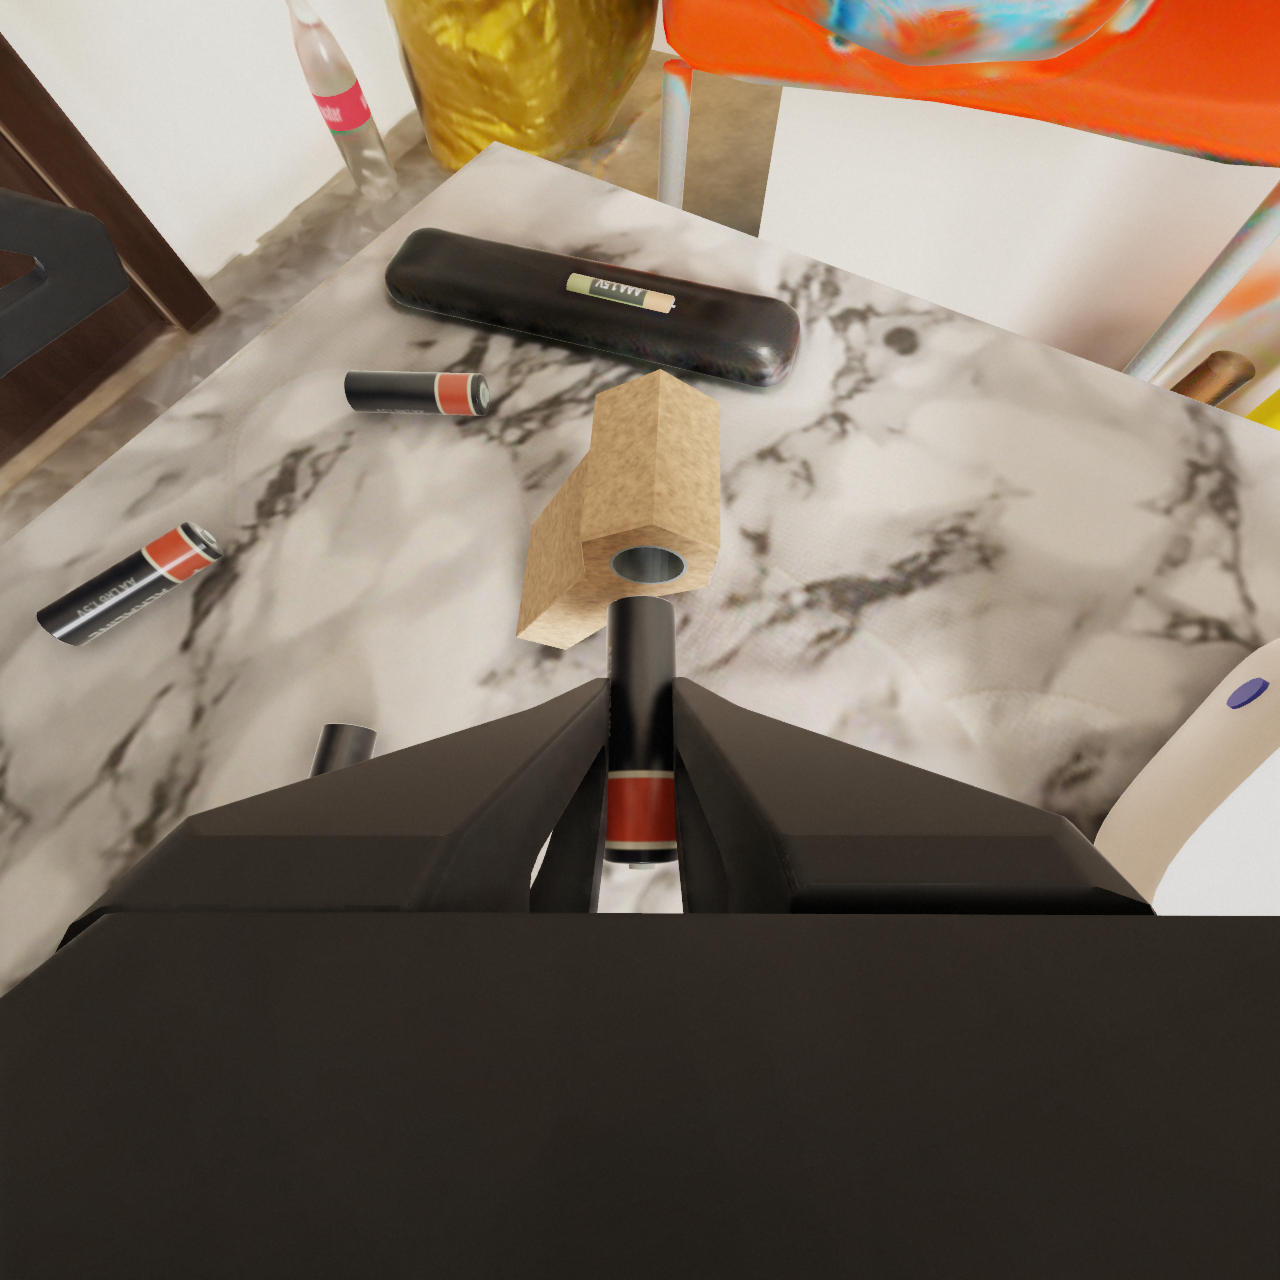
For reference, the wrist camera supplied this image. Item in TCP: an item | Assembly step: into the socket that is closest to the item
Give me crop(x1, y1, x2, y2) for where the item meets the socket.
crop(470, 520, 890, 940)
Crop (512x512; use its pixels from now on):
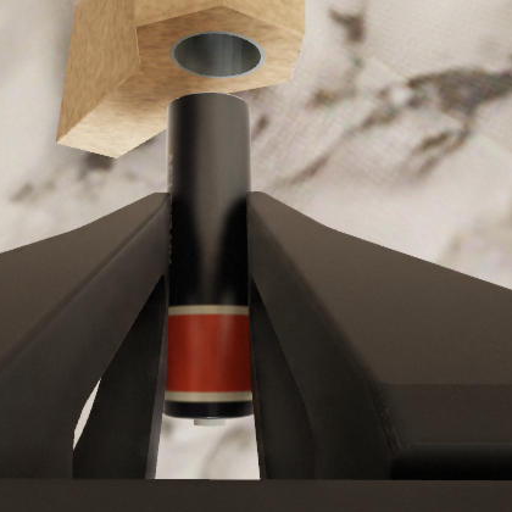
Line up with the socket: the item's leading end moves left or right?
Right
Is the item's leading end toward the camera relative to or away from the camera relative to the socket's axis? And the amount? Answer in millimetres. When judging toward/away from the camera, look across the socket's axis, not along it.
Toward, 1.0 mm
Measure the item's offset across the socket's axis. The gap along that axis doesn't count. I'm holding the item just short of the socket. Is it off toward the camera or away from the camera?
It's off toward the camera.
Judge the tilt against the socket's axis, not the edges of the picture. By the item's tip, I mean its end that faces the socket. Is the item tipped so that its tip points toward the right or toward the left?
Its tip points toward the left.
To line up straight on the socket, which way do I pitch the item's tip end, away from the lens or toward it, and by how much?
Away from the lens, 4°
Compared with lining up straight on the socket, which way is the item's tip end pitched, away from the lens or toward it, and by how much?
Toward the lens, 4°
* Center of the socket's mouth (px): (217, 56)
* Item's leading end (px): (208, 106)
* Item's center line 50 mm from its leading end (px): (209, 424)
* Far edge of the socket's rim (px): (216, 76)
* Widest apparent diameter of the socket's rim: 87 px
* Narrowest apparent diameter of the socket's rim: 43 px
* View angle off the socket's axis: 61°
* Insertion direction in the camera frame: [0.05, -0.93, 0.37]
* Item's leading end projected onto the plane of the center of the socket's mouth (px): (211, 53)
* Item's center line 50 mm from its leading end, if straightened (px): (190, 425)
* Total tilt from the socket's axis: 5°
